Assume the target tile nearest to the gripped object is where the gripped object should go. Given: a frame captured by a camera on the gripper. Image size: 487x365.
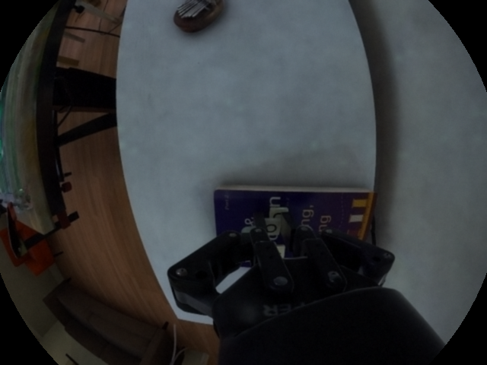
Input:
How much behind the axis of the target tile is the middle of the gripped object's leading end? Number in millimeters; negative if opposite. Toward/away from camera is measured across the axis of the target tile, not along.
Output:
+2
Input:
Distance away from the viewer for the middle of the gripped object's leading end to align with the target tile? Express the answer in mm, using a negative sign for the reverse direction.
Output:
-2
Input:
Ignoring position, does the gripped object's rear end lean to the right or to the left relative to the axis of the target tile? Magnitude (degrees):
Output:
Unclear from this view: probably between 6° left and 24° right. I'd look again from closer, or from another side.
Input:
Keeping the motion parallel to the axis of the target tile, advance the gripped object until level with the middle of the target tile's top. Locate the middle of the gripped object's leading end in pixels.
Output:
[269, 220]
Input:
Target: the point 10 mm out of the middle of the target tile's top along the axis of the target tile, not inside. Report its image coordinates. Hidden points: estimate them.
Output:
[279, 221]
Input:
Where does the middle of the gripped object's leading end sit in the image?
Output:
[270, 225]
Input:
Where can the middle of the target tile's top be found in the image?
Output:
[278, 217]
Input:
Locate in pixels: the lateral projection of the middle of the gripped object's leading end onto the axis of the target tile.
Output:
[279, 222]
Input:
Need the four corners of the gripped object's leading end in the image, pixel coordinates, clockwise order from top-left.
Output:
[261, 217], [281, 217], [278, 232], [259, 233]
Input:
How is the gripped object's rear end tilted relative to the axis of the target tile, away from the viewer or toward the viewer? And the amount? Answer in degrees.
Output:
Can't tell exactly from this view: probably between 3° away and 32° away. A closer look or another angle would help.
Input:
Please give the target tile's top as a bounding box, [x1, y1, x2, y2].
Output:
[269, 208, 288, 225]
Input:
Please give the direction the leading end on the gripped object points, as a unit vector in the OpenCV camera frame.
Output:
[0.00, -0.42, 0.91]
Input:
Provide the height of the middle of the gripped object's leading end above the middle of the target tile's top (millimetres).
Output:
12 mm
